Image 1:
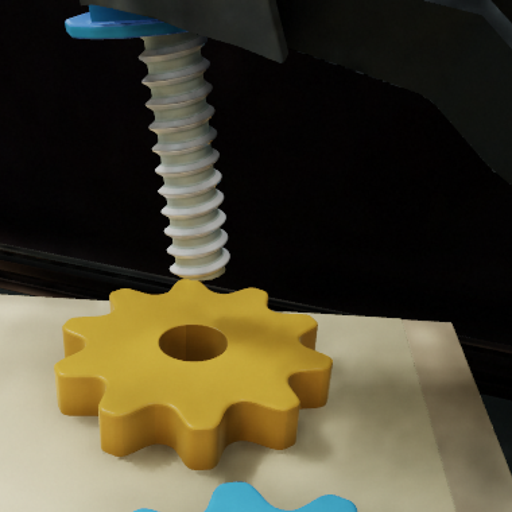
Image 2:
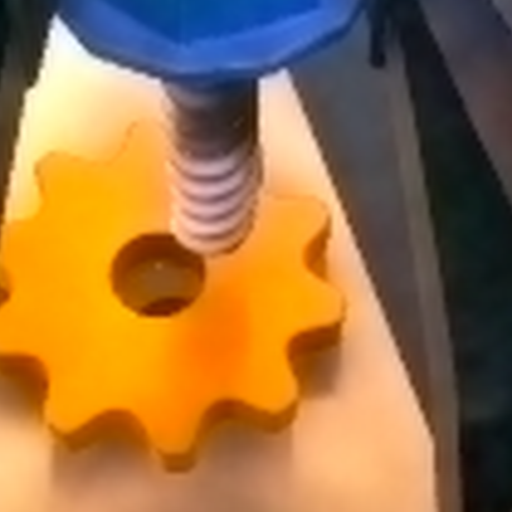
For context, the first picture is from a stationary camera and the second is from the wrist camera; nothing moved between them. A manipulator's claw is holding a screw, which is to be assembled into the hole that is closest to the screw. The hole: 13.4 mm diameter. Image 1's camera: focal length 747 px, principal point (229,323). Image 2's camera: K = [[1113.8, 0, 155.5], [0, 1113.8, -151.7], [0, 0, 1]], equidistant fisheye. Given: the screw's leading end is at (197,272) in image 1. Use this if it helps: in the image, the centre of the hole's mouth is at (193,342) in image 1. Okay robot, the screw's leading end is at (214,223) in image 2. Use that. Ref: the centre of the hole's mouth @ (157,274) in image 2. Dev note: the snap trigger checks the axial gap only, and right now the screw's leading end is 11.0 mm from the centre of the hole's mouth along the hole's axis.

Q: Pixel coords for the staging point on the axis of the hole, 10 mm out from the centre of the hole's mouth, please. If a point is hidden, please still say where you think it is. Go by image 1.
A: (194,297)

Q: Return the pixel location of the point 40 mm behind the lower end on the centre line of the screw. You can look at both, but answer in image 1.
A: (170,62)

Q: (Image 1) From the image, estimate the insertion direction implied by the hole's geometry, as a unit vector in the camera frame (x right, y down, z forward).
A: [-0.04, 0.86, 0.51]

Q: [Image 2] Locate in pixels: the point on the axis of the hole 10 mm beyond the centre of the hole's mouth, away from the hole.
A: (153,242)

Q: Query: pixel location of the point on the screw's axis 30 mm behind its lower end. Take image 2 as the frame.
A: (210,70)

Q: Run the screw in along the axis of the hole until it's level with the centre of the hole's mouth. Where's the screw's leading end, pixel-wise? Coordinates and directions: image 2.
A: (215,259)

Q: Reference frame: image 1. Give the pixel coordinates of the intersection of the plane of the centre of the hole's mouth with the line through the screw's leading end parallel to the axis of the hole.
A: (196,319)

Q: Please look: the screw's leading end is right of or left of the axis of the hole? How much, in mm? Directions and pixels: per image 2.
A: Right, 8 mm

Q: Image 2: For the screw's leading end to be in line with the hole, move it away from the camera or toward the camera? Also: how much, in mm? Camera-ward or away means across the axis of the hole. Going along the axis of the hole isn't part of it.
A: Toward, 2 mm

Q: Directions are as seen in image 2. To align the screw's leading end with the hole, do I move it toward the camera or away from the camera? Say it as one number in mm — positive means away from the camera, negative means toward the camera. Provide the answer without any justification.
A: -2

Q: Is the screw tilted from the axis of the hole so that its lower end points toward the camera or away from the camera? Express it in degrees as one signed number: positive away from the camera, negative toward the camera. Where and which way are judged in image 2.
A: -8.1

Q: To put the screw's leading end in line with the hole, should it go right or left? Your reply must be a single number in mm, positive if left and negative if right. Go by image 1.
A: 1
